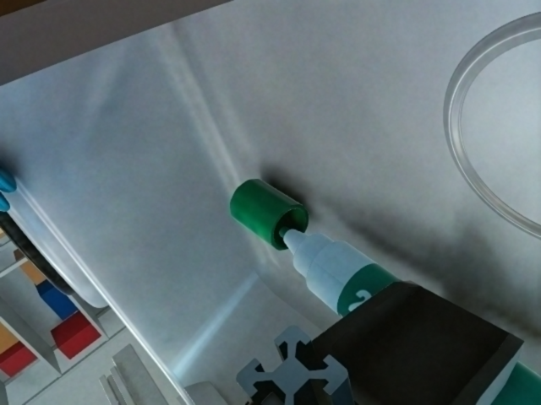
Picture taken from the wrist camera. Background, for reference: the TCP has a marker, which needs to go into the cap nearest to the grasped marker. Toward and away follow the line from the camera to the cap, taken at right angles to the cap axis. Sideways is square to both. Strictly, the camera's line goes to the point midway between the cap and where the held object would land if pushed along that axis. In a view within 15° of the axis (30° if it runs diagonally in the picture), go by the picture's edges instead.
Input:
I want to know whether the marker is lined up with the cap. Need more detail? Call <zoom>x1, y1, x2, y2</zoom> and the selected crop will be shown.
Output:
<zoom>240, 160, 390, 310</zoom>
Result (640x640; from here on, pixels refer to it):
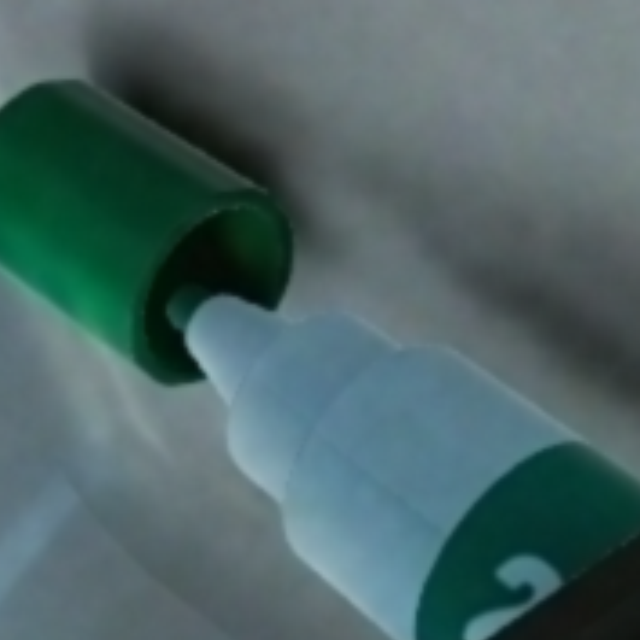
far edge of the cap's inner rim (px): (260, 321)
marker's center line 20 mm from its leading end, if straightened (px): (371, 430)
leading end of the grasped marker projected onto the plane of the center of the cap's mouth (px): (175, 296)
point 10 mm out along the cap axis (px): (305, 350)
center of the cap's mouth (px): (216, 290)

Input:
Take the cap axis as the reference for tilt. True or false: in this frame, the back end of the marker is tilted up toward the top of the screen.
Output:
False

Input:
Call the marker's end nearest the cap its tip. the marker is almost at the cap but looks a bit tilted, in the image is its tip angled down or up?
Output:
its tip is angled up.
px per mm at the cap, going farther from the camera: 7.9
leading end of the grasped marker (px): (181, 300)
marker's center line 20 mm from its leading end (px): (360, 439)

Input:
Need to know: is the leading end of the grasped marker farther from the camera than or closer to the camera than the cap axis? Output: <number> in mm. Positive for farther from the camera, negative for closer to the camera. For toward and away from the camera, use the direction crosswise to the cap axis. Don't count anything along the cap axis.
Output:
-3.8

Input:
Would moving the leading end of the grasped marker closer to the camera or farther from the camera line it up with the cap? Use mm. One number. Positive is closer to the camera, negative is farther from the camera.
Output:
-3.8
